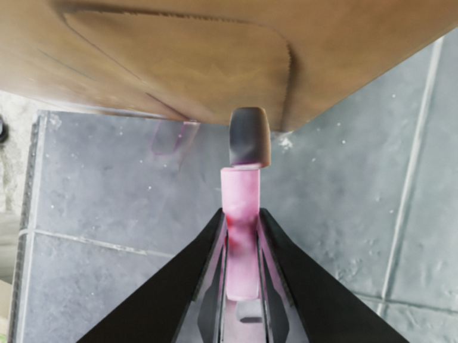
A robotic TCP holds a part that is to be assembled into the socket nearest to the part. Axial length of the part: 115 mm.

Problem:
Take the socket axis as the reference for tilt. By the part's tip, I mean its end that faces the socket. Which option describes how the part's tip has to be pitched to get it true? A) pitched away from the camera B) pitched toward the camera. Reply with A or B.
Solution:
A

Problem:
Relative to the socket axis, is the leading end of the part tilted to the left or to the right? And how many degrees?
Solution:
Left, 5°

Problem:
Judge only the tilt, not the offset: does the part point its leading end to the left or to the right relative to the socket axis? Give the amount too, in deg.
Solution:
Left, 5°

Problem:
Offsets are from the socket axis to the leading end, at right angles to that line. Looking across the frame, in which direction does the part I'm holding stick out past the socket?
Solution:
To the left.

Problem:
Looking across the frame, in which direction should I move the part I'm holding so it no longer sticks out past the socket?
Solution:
To the right.

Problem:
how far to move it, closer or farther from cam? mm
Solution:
closer, 7.9 mm

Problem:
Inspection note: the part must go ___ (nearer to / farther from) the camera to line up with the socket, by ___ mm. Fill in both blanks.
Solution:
Nearer to, 7.9 mm
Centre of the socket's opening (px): (252, 310)
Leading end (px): (242, 293)
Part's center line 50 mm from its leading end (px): (240, 228)
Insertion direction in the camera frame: [0.11, 0.86, 0.50]
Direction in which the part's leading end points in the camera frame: [0.04, 0.96, 0.29]
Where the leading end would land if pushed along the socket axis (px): (242, 297)
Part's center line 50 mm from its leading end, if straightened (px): (235, 244)
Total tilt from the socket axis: 14°
